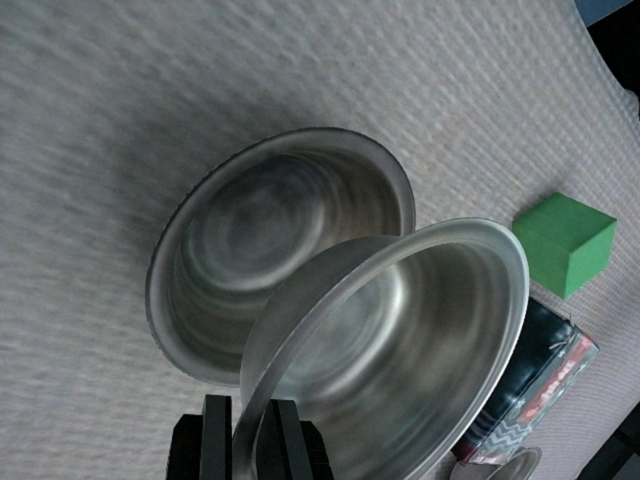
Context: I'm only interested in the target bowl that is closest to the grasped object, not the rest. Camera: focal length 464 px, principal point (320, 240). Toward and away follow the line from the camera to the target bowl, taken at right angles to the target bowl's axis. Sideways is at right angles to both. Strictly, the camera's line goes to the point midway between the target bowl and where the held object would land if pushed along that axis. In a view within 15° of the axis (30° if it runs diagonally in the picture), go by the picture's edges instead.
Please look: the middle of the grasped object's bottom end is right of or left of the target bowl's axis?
left
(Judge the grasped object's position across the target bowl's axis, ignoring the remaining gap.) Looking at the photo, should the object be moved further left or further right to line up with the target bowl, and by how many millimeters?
Further right, 5.2 mm
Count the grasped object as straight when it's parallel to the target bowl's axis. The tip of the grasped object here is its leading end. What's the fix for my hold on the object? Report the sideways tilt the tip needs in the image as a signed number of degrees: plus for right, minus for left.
4.7°
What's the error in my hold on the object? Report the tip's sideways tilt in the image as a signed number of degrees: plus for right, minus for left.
-4.7°
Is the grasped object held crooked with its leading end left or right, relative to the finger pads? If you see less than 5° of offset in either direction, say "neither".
left
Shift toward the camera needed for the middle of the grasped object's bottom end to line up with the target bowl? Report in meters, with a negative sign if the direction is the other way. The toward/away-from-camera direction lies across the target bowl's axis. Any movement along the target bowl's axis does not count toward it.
0.0058
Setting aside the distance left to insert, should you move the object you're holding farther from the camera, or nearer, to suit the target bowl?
Nearer
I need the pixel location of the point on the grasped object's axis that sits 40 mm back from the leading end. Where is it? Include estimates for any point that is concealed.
(394, 386)
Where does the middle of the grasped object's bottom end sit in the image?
(328, 324)
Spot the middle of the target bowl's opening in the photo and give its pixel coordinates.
(299, 272)
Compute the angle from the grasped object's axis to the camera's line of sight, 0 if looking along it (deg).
52.3°
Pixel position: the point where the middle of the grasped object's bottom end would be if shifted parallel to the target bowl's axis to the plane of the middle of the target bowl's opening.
(296, 286)
